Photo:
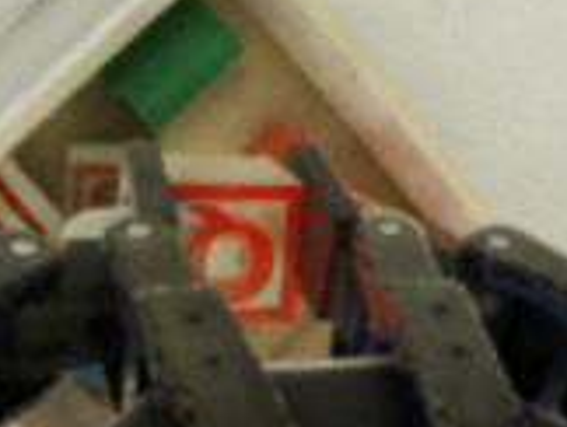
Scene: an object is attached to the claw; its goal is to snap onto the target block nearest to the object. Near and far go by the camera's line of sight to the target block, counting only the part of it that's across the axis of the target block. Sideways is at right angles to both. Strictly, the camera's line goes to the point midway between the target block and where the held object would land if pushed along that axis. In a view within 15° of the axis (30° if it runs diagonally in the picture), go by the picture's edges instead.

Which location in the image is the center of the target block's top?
(122, 215)
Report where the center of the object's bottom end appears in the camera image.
(203, 218)
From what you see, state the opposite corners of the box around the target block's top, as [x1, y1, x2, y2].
[67, 161, 179, 267]
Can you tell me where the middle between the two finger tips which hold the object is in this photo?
(218, 181)
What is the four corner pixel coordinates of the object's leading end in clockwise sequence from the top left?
(142, 153), (270, 155), (260, 279), (136, 279)
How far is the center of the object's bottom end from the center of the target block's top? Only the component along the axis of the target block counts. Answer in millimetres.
Can't tell exactly from this far: roughly 27 to 51 mm. A closer look would help.
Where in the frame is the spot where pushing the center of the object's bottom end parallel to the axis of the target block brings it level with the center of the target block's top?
(182, 186)
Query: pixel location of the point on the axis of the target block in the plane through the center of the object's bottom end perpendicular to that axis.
(133, 253)
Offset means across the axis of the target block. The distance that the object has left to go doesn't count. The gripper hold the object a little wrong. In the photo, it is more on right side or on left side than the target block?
Right side
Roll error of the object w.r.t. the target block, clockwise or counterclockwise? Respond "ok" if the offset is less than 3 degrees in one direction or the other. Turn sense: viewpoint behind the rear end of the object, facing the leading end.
ok
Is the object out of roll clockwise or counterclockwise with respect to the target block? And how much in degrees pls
0 degrees
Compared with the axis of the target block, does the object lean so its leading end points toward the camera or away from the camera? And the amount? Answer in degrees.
0 degrees
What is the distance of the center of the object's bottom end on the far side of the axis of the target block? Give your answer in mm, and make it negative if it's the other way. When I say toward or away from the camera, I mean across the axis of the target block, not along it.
-0.4
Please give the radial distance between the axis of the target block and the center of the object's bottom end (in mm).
18.3 mm
